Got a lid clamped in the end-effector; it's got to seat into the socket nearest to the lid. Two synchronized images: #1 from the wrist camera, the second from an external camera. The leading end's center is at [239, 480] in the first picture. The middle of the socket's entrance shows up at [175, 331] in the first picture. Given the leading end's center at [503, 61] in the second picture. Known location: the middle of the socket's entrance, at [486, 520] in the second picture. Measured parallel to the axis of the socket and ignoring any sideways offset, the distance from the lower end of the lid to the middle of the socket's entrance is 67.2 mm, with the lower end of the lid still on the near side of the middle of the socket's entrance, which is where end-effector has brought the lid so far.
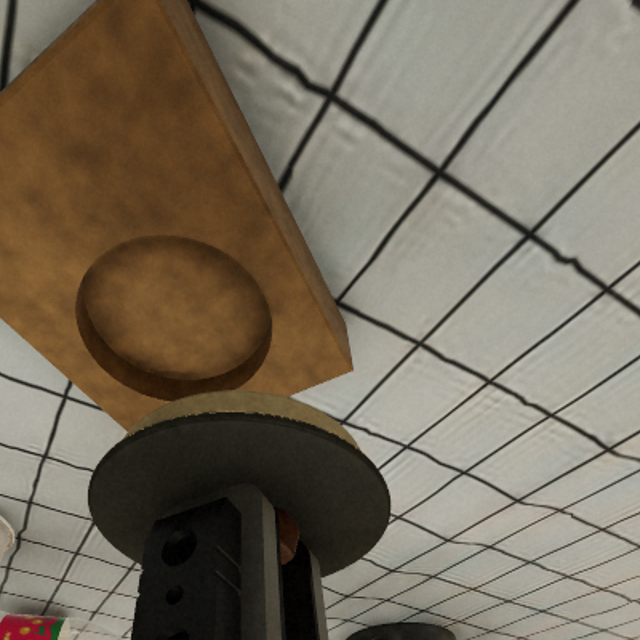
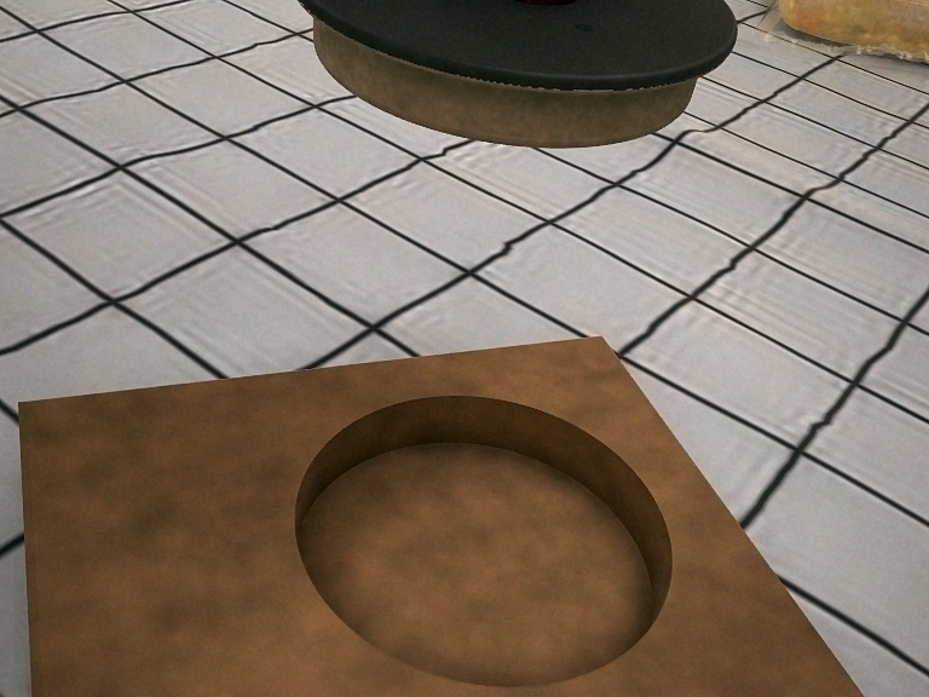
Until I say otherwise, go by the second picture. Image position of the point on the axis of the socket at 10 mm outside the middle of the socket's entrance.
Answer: [496, 476]
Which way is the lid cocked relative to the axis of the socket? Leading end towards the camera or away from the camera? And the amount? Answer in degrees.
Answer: Away, 1°
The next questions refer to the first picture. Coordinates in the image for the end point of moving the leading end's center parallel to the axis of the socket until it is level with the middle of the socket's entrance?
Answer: [245, 298]
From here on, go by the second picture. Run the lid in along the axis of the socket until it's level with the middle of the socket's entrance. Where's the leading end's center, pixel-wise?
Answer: [440, 416]
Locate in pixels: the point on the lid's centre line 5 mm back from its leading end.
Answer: [508, 27]
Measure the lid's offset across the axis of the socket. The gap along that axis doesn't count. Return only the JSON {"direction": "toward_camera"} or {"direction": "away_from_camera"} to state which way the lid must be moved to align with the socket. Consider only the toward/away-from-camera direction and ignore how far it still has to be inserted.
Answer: {"direction": "toward_camera"}
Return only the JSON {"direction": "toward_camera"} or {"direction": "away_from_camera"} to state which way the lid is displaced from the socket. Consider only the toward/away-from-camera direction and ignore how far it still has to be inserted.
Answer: {"direction": "away_from_camera"}
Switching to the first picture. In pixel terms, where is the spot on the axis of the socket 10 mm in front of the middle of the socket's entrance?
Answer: [171, 352]
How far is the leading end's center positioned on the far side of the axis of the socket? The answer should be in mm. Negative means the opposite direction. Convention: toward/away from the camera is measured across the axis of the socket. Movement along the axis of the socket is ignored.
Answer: -15.0
